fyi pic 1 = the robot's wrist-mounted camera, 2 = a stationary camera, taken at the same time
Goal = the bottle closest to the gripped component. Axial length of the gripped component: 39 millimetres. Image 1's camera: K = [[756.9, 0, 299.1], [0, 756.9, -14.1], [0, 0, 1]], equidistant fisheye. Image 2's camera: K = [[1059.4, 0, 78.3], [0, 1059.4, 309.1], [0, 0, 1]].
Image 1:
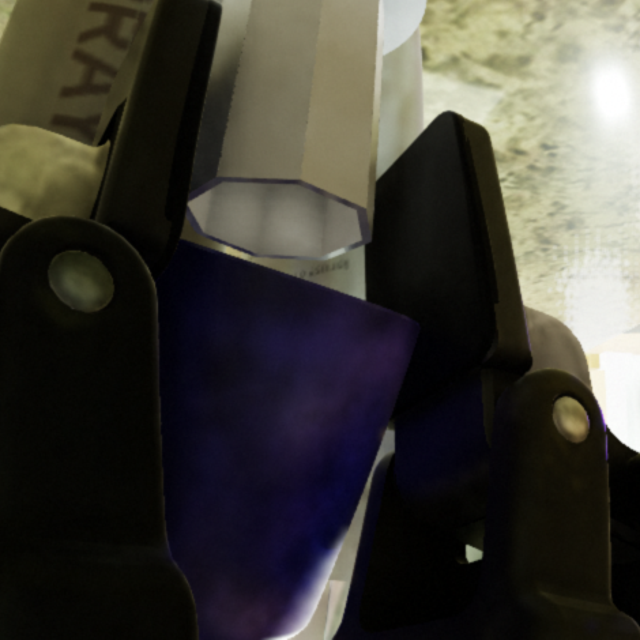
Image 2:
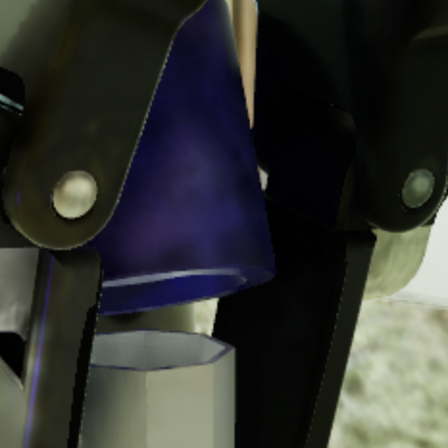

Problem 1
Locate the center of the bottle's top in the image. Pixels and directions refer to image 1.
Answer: (275, 223)
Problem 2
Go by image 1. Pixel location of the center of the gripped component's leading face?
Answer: (271, 279)
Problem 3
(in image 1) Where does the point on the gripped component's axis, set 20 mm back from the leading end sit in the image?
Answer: (213, 441)
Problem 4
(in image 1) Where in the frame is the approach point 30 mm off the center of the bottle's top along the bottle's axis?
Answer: (239, 474)
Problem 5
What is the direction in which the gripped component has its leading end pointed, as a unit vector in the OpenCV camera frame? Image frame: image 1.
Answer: [0.31, -0.85, 0.42]
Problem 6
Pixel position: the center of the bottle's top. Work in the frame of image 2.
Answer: (145, 348)
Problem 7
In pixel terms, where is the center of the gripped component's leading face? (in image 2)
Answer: (144, 295)
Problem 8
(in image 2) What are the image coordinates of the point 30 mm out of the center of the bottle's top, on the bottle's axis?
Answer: (142, 122)
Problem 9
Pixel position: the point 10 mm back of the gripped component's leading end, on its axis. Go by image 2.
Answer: (134, 222)
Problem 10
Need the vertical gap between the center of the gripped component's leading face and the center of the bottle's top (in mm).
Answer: 7.3
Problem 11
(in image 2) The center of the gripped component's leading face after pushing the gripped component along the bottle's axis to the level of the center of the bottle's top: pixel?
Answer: (145, 349)
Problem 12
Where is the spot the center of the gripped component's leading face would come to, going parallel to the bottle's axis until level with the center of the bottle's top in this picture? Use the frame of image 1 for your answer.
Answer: (279, 222)
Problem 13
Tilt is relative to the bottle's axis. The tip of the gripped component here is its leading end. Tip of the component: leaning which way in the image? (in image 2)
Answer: Right
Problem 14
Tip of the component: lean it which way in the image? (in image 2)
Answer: Left
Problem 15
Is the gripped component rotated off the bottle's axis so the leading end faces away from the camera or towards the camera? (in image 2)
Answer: Towards
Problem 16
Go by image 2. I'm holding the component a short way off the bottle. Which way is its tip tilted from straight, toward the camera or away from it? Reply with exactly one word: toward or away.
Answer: toward
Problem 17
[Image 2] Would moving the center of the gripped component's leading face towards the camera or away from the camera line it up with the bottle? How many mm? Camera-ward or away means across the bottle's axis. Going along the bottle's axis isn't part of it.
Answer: 0.5 mm away
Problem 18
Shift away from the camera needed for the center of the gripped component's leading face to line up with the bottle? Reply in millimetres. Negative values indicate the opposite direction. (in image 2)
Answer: 0.5
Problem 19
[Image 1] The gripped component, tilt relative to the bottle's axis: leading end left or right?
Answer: Right
